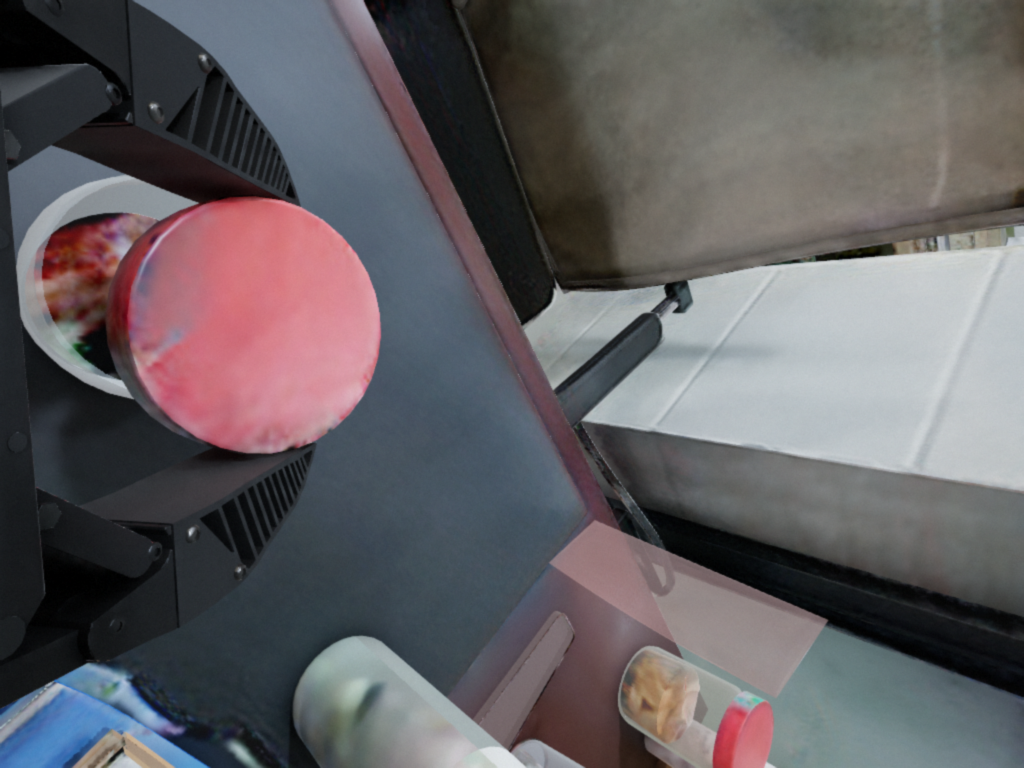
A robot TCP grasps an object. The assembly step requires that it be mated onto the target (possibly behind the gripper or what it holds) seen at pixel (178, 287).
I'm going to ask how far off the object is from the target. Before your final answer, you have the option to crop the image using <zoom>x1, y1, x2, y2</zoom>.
<zoom>0, 0, 600, 600</zoom>
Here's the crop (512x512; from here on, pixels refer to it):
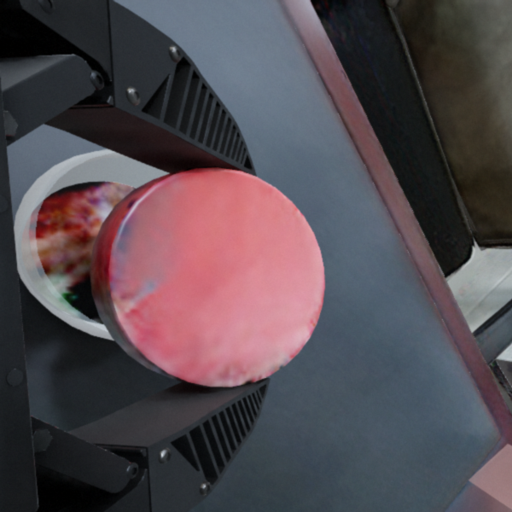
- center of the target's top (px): [152, 245]
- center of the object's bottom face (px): [213, 279]
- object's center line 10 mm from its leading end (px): [227, 279]
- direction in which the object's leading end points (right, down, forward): [-0.76, -0.07, 0.65]
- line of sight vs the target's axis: 11°
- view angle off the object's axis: 24°
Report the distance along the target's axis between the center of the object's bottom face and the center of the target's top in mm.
Unclear when looking along the axis: probably 1 to 21 mm. A side view would settle it.
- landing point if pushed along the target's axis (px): [205, 279]
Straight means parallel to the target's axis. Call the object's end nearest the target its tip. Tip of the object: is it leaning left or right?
Left.
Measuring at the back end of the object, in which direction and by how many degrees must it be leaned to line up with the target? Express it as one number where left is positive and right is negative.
+8°
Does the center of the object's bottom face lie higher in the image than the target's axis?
no
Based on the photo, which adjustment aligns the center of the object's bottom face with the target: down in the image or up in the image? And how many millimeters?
11.4 mm up
